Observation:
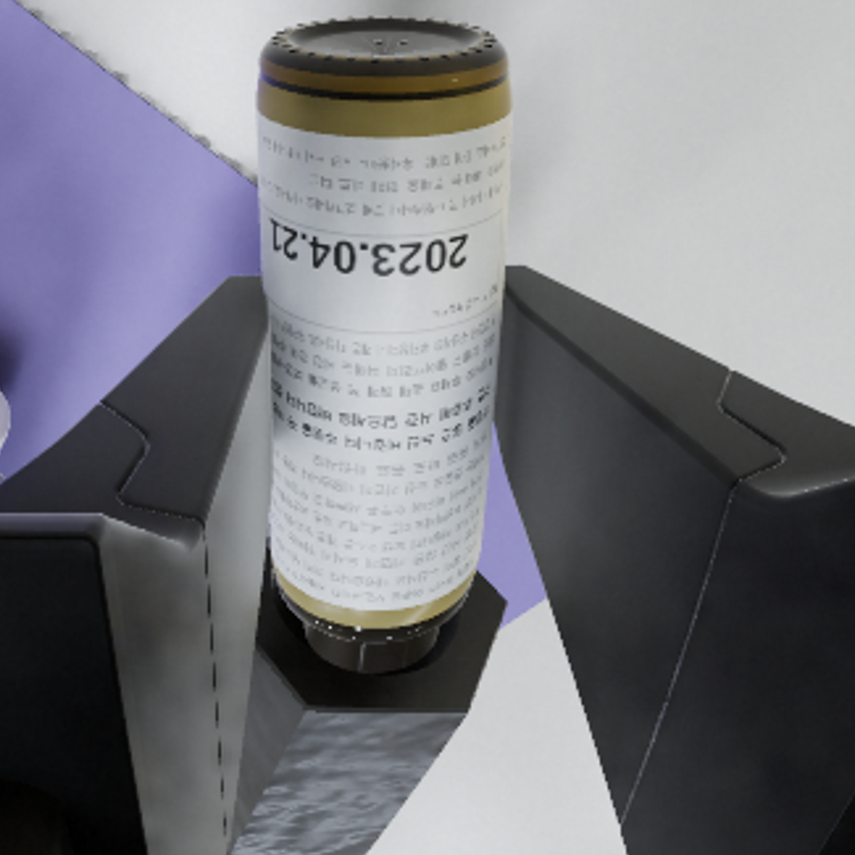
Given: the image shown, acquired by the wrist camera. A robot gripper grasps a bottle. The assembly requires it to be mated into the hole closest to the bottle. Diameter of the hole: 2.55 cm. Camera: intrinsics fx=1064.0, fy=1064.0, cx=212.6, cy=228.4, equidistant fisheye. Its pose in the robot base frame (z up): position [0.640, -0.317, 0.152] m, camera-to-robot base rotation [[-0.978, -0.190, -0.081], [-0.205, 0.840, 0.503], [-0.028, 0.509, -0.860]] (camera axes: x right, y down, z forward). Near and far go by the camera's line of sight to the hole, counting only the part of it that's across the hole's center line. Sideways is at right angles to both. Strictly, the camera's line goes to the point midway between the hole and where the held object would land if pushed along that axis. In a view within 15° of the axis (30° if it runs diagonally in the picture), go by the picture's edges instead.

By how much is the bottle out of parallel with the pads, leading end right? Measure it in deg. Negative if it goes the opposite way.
0
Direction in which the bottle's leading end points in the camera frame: [0.05, 0.93, 0.37]
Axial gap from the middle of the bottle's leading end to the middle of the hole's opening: 5.0 mm
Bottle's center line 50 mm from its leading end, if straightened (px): (529, 288)
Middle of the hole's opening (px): (366, 595)

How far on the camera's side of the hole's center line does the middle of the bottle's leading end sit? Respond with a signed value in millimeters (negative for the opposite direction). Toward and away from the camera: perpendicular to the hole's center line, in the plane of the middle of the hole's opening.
9.1

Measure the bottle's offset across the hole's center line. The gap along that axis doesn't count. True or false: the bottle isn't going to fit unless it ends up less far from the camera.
False
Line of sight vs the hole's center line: 44°

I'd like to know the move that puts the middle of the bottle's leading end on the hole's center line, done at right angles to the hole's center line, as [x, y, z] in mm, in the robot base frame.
[-1.7, 0.0, -9.2]
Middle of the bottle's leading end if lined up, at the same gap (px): (378, 571)

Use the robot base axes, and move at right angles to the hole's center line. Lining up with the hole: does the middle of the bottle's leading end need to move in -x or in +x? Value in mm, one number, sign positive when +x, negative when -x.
-1.7

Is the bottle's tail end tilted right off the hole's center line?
No
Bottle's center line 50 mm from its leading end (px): (382, 239)
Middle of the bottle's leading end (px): (371, 626)
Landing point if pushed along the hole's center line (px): (359, 650)

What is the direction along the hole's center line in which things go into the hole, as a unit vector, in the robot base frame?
[0.00, 1.00, 0.00]

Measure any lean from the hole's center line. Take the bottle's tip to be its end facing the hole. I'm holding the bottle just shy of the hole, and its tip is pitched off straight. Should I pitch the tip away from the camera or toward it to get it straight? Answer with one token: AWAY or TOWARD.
AWAY

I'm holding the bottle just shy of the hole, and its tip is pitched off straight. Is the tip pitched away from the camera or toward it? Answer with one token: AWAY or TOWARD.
TOWARD

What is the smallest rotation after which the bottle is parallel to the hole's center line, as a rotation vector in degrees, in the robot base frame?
[-9, 0, -15]

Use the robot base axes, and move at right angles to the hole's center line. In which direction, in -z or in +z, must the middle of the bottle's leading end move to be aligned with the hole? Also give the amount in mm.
-z, 9.2 mm
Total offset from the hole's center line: 9.3 mm
